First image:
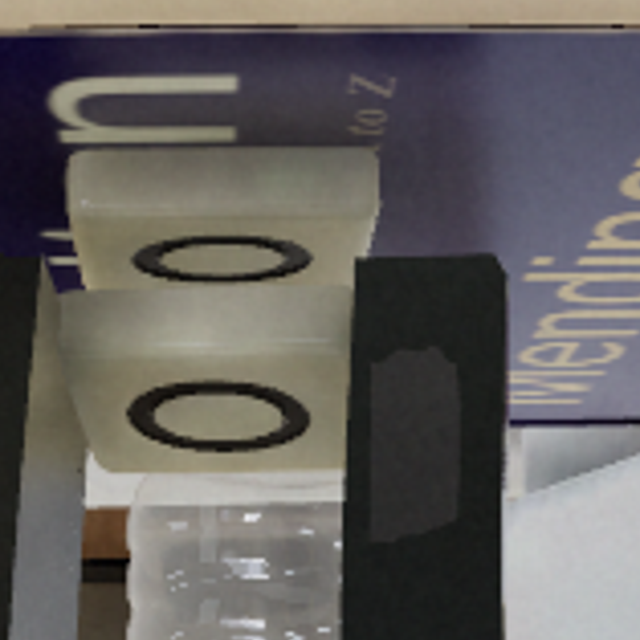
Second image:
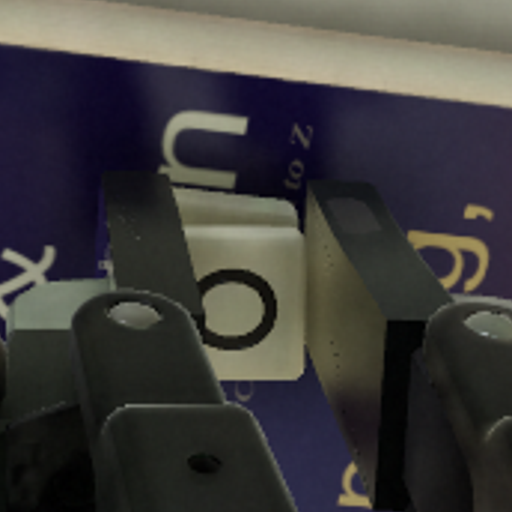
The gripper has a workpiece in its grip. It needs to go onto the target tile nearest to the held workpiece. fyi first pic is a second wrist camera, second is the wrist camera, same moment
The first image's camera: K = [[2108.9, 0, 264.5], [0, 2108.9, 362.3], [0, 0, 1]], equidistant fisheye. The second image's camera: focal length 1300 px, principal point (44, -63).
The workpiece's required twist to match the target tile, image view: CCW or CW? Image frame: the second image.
CW
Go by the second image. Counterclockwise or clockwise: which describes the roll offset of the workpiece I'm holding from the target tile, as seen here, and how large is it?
Counterclockwise, 8°.
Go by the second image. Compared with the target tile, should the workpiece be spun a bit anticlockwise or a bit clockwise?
clockwise
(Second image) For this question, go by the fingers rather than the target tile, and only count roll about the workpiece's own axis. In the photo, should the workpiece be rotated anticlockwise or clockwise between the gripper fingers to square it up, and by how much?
It should be rotated 2° clockwise between the fingers.
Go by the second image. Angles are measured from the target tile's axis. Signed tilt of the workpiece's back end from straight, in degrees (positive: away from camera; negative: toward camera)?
-12°
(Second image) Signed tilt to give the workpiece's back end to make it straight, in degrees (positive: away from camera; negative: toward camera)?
+12°
